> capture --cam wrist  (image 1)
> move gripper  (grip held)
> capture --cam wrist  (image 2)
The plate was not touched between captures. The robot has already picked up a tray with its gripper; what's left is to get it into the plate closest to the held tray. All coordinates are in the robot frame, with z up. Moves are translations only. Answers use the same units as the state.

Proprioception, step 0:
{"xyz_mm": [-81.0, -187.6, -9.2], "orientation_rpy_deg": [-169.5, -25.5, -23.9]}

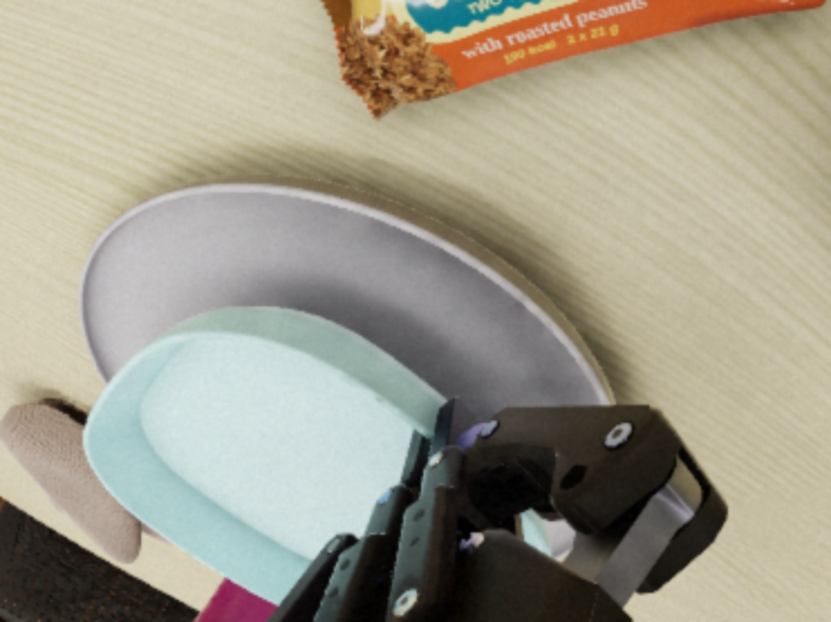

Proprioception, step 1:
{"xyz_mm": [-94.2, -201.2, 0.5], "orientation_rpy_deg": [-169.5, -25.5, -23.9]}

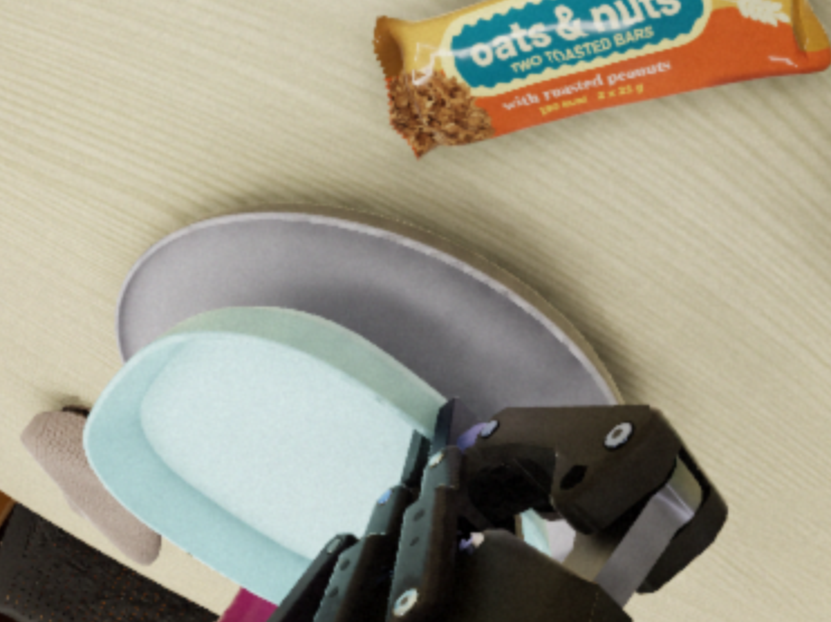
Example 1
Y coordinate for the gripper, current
-201.2 mm
